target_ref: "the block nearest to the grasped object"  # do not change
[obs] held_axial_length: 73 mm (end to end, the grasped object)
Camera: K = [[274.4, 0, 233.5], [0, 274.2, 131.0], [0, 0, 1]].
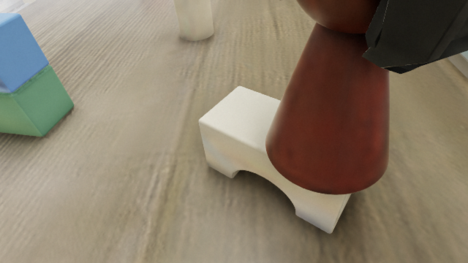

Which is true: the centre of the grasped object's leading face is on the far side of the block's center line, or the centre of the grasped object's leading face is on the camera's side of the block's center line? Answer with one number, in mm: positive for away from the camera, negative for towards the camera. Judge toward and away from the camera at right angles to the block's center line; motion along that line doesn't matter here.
-10.8
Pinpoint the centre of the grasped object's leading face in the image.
(323, 147)
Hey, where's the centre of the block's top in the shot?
(281, 126)
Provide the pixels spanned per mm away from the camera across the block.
1.8
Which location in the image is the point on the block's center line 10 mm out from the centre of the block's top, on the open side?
(283, 106)
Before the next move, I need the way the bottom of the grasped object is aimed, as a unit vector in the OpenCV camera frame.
[0.07, 0.72, 0.69]
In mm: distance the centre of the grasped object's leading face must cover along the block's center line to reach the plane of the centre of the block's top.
3.2 mm
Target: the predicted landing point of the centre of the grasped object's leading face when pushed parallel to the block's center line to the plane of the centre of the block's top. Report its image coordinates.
(322, 153)
